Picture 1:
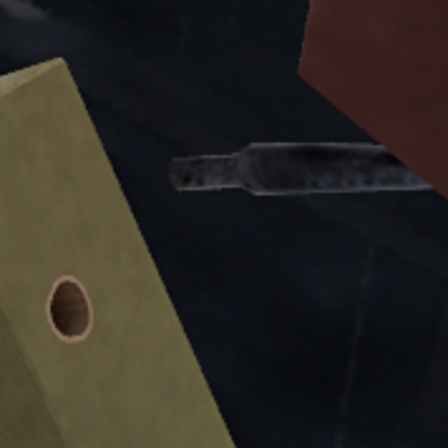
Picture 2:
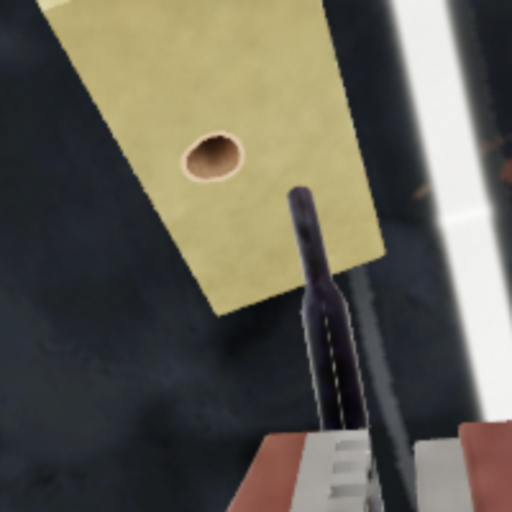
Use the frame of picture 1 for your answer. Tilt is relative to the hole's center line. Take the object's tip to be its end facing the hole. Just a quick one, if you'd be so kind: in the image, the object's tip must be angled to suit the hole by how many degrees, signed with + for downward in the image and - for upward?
+7°
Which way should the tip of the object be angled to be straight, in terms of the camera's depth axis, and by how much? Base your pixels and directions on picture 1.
Toward the camera, 4°
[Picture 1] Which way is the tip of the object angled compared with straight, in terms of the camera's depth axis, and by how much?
Away from the camera, 4°
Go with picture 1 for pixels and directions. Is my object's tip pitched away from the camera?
Yes.
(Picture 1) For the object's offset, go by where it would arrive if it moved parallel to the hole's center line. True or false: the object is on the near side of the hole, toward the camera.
False
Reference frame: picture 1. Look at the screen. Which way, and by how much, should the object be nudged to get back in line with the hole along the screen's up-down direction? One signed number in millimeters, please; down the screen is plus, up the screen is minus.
+10.3 mm
